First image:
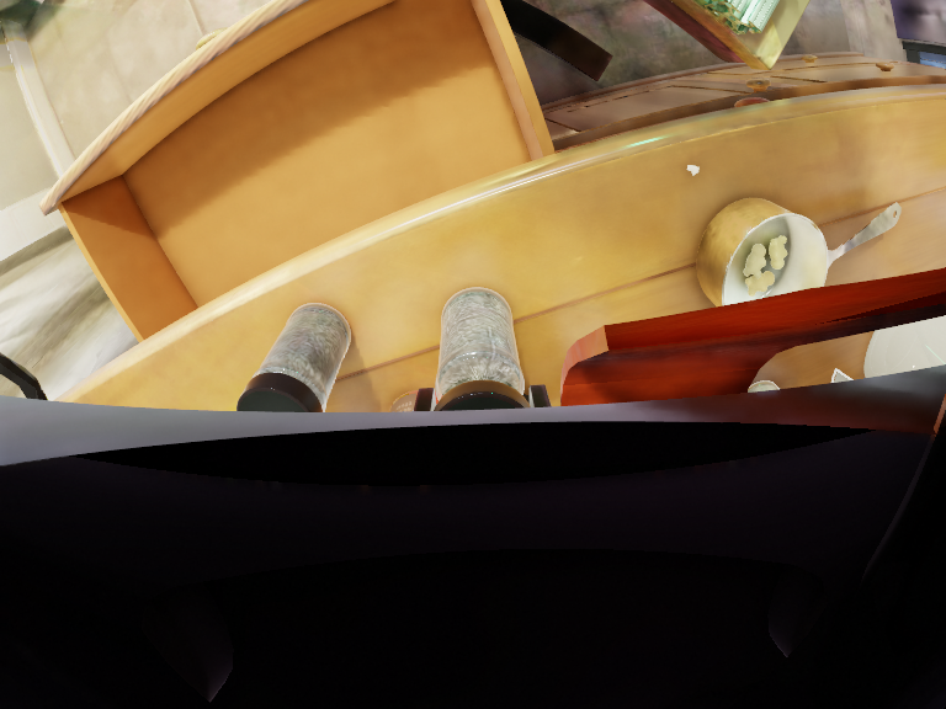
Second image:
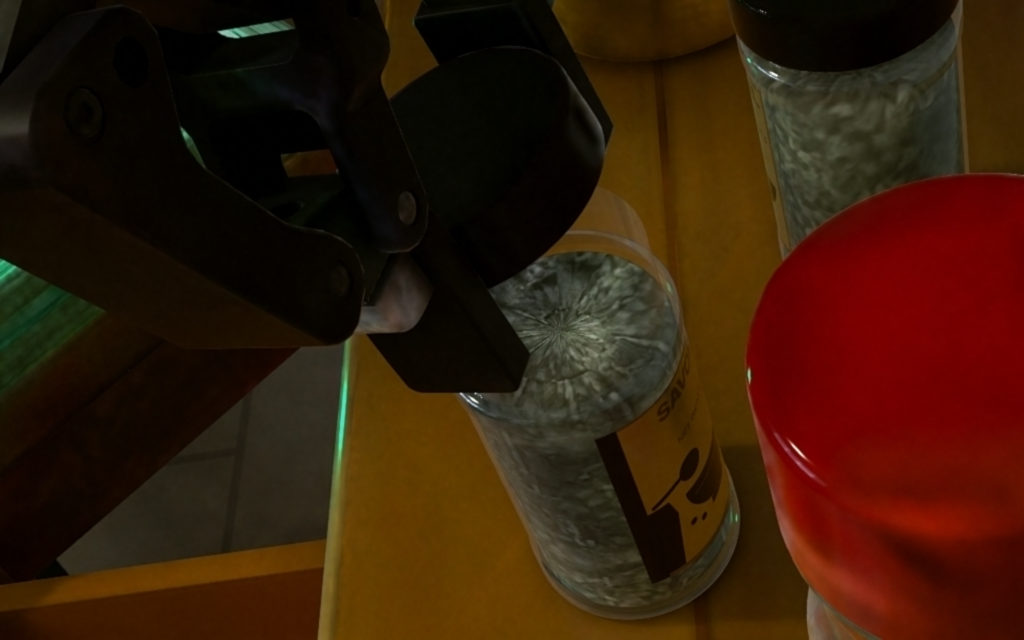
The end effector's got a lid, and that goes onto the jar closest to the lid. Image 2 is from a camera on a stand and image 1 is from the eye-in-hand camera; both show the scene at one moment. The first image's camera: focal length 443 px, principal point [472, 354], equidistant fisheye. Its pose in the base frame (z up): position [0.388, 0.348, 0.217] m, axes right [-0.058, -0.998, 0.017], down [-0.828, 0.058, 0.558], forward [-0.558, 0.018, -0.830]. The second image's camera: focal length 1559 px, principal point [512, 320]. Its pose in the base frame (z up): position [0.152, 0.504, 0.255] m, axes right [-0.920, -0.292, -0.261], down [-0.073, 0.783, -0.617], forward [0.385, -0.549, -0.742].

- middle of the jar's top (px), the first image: [479, 390]
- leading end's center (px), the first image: [482, 427]
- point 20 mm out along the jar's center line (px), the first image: [481, 417]
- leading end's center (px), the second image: [483, 196]
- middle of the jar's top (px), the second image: [555, 318]
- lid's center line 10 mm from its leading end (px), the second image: [453, 155]
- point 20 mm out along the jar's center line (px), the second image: [526, 245]
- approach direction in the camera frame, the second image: [0.26, 0.62, 0.74]
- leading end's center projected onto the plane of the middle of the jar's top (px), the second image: [531, 314]
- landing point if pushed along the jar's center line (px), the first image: [480, 382]
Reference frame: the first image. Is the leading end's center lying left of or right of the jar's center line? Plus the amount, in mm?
0.5 mm right
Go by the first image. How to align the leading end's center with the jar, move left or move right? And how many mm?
0.5 mm left
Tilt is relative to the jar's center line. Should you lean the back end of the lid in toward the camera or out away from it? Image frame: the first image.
away
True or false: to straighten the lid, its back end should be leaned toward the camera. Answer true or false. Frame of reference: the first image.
false
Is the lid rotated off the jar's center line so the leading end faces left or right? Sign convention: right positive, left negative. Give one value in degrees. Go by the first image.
1
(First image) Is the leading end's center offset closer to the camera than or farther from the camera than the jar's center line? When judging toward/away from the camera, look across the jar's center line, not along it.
closer
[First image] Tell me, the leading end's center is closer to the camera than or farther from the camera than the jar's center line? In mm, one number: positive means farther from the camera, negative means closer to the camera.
-4.7
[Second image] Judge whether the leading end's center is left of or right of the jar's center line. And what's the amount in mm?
3.6 mm left
